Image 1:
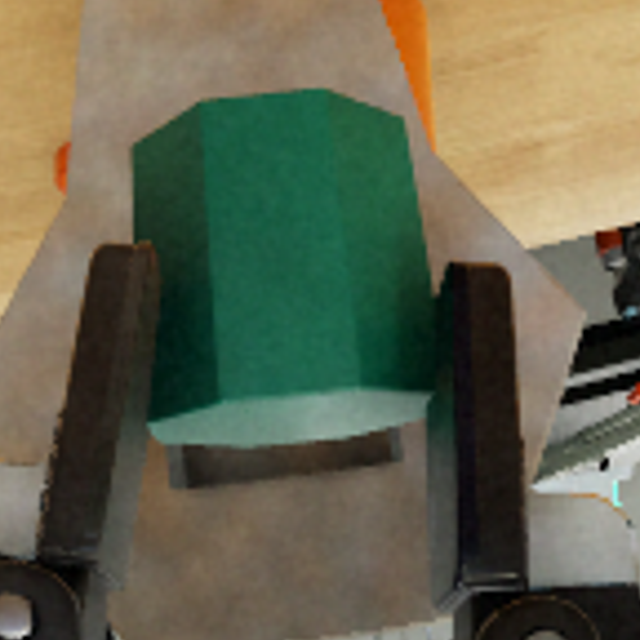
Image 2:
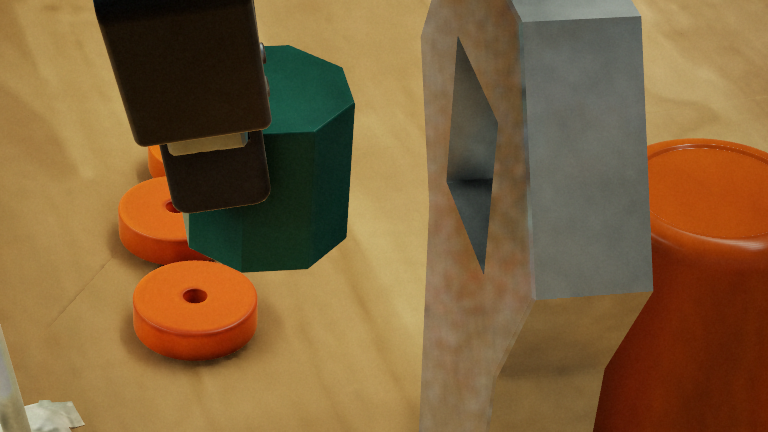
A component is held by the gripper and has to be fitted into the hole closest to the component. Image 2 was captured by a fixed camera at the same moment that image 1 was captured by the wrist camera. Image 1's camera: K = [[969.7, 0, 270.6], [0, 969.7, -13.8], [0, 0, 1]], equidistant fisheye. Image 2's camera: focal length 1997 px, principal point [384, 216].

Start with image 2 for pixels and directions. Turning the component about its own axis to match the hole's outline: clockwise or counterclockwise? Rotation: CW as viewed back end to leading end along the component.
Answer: counterclockwise
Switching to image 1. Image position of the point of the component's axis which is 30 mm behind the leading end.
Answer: [276, 256]
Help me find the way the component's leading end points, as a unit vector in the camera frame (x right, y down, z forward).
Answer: [0.06, 0.57, 0.82]
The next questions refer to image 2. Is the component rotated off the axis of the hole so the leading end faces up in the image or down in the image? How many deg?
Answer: 0°
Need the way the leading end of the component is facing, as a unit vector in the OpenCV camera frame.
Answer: [0.98, -0.06, 0.19]
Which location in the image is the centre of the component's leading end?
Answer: [345, 153]
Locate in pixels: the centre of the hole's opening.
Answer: [470, 154]
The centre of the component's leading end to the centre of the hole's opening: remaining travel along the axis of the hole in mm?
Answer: 29.2 mm
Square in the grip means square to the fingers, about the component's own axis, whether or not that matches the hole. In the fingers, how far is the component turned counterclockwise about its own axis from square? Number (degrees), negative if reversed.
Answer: 9
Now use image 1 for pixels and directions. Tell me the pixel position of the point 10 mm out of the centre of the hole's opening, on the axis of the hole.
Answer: [268, 353]
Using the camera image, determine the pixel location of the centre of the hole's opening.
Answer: [272, 366]
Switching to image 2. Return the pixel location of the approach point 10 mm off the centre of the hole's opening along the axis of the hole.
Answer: [429, 156]
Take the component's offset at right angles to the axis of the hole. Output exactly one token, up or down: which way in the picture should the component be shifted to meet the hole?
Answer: down
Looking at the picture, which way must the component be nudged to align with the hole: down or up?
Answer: Down
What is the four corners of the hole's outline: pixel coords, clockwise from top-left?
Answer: [457, 35], [498, 123], [483, 275], [446, 181]
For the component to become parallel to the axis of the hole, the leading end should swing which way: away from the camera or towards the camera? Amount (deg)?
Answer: 0°
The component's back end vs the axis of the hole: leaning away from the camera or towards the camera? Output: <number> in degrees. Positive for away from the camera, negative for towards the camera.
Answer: 0
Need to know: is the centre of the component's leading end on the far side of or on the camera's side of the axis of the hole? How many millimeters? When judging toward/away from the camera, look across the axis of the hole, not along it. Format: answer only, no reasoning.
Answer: far side, 3.4 mm
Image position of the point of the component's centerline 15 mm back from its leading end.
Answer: [281, 157]
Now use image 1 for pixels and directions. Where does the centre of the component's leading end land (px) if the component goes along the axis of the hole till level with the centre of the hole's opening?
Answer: [293, 361]
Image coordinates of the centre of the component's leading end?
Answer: [287, 319]
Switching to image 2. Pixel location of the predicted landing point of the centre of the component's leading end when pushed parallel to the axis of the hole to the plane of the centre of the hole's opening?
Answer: [466, 146]
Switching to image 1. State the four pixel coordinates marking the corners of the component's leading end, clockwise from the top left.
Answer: [217, 209], [333, 197], [363, 435], [235, 448]
